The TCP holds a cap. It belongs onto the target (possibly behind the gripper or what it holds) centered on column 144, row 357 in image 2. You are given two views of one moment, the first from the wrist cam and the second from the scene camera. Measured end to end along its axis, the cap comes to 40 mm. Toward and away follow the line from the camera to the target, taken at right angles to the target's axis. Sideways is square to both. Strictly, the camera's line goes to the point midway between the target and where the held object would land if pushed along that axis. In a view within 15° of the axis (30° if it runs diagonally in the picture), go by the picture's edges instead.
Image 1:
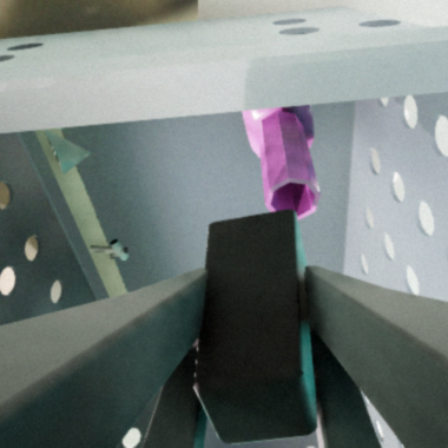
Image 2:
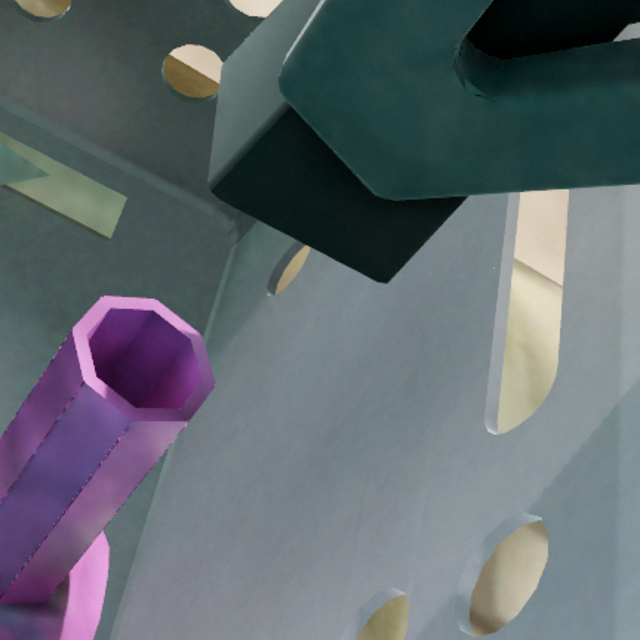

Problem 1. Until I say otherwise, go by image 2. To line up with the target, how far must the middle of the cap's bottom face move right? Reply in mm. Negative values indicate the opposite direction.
-1.6
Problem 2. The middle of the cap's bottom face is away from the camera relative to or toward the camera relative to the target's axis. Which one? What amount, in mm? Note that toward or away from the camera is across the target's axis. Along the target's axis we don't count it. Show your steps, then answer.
Image 2: leading end at (304, 168), target at (144, 357)
Image 1: leading end at (260, 250), target at (292, 200)
Let g be the gap along the axis, d the offset away from image 2's camera, and s the offset to the right in image 2
s ≈ 1.6 mm
In image 2 it looks 22.6 mm out along the axis: 0.68 g + 0.74 d - 0.01 s = 22.6
In image 1 it looks -9.3 mm across the axis (right is positive): -0.94 d + 0.33 s = -9.3
Solving: g = 21.9 mm, d = 10.5 mm
So: Away, 10.5 mm
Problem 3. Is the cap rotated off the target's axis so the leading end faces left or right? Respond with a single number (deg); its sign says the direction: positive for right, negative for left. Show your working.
Leading end at (304, 168)
10 mm back along its center line: (368, 100)
If it were straight, that would be at (356, 97)
The difference has a component of 10.9 px right
At about 11.3 px/mm, that's 10.9 / 11.3 = 1.0 mm
Its back end leans asin(1.0 / 10) = 6° that way, so its leading end points left
So: -6
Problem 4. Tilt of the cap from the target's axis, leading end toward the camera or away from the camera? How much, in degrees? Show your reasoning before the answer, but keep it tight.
If it were straight, the cap would be seen about 52° from end-on
It's seen about 56° from end-on
Its back end leans 56 - 52 = 4° away from the camera, so its leading end points toward the camera
So: Toward, 4°
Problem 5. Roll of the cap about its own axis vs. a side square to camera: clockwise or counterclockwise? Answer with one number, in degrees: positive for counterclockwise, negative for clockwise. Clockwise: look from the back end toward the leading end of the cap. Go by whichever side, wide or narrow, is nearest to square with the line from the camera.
25
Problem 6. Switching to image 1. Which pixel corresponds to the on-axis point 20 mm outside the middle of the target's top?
(302, 252)
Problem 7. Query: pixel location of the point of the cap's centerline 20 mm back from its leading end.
(259, 316)
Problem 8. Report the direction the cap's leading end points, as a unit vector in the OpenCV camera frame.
[0.01, -0.55, 0.83]
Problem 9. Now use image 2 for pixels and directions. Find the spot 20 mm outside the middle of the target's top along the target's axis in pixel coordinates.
(235, 231)
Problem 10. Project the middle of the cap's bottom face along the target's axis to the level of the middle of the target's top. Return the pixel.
(203, 305)
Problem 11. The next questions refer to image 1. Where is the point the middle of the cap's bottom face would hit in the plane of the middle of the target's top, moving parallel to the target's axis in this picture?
(255, 192)
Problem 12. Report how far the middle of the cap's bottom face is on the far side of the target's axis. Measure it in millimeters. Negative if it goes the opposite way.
-4.4
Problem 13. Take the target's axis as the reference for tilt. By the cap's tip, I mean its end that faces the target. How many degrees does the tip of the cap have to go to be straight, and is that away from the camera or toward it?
6°, toward the camera
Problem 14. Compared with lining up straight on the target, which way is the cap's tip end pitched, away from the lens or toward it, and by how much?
Away from the lens, 6°
